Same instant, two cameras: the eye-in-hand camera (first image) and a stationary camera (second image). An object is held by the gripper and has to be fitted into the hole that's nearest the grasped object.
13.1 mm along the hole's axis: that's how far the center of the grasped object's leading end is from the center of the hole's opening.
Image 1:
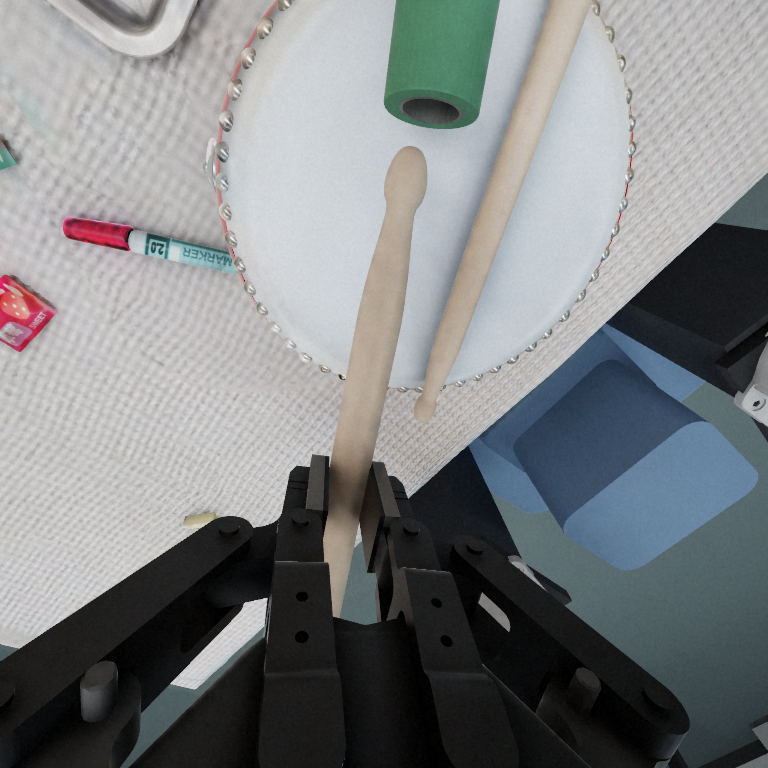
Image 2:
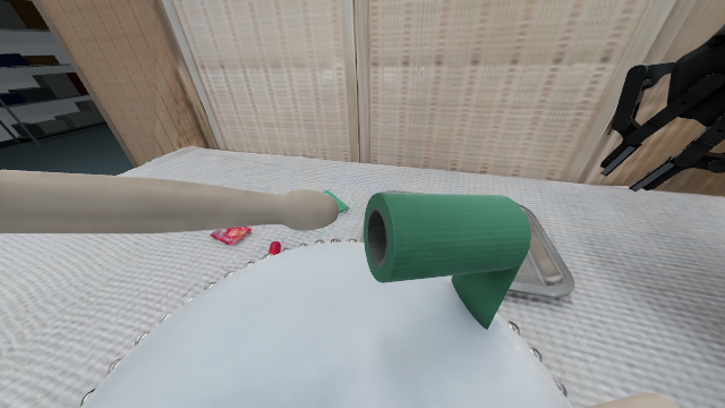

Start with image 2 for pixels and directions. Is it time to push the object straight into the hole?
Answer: Not yet. Tilt the object's tail end 2° toward the bottom of the picture and 2° nearer to the camera, pivoting on its leading end. Shift the object 9.2 mm toward the bottom of the picture. Then push it straight in.
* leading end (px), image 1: x=412, y=147
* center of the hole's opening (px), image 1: x=430, y=111
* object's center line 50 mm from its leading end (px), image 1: x=381, y=309
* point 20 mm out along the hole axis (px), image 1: x=420, y=179
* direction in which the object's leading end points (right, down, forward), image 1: [0.19, -0.95, -0.26]
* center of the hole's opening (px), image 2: x=376, y=236
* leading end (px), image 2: x=338, y=210
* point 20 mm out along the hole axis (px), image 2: x=317, y=239
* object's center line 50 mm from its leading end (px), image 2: x=160, y=205
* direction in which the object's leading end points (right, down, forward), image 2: [0.97, 0.03, 0.24]
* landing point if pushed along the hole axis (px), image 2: x=375, y=210
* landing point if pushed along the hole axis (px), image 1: x=420, y=98

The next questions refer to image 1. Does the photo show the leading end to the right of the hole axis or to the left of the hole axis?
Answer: left

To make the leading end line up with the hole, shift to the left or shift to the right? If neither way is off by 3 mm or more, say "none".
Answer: right

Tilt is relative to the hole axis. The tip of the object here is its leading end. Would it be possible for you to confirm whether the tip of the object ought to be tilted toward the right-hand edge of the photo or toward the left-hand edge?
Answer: It ought to be tilted toward the left-hand edge.
